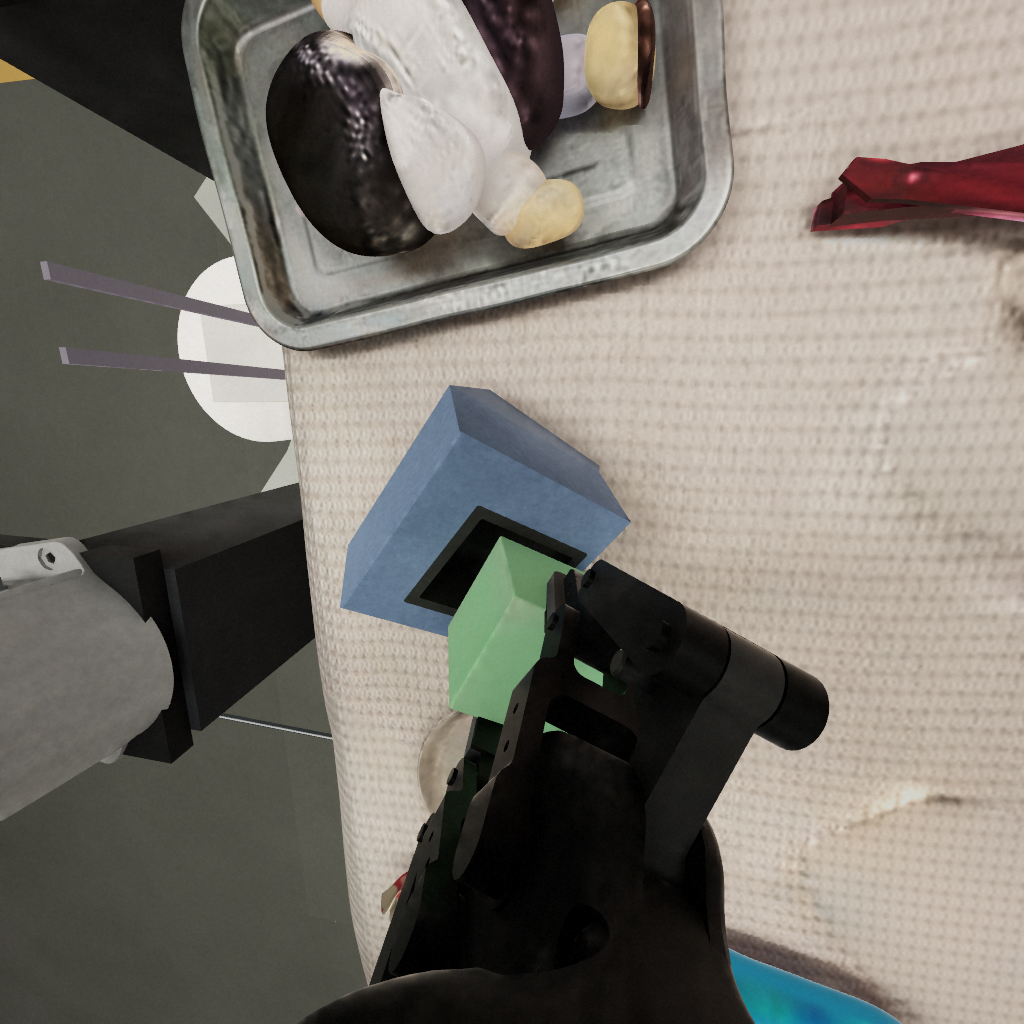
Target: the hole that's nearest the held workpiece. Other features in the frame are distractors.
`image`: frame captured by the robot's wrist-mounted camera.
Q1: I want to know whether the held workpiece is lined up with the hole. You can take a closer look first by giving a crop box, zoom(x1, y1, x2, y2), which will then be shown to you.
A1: zoom(260, 470, 640, 850)
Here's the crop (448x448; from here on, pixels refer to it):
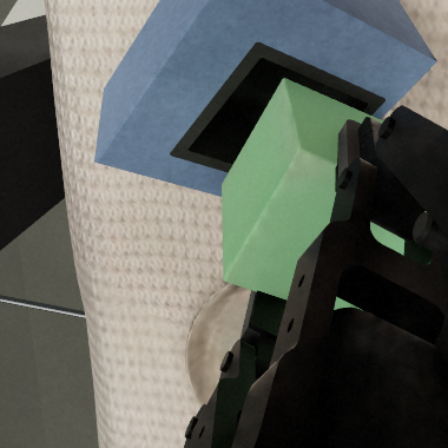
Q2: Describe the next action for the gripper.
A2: Tilt the held workpiece's rear end 17.1° away from the camera, pivoting on its leading end. Turn it 4.8° clockwise, as seen from its rear end. Shift the held workpiece 8.7 mm left and 7.0 mm toward the camera. Then slide it straight in.
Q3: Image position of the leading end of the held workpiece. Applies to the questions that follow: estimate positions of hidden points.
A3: (309, 155)
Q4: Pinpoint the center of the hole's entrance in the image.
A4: (279, 126)
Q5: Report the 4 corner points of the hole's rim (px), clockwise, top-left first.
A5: (260, 56), (369, 104), (294, 183), (187, 150)
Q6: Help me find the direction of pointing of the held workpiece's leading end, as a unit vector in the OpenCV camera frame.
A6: [-0.12, -0.36, 0.93]
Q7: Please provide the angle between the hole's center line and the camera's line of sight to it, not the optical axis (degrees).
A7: 46.7°
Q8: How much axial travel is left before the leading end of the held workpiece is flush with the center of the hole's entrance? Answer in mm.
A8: 11.9 mm
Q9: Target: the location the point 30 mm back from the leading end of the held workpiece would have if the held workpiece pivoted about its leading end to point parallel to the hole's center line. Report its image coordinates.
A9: (328, 223)
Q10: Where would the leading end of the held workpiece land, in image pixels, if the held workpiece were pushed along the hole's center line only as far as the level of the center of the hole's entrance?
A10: (303, 133)
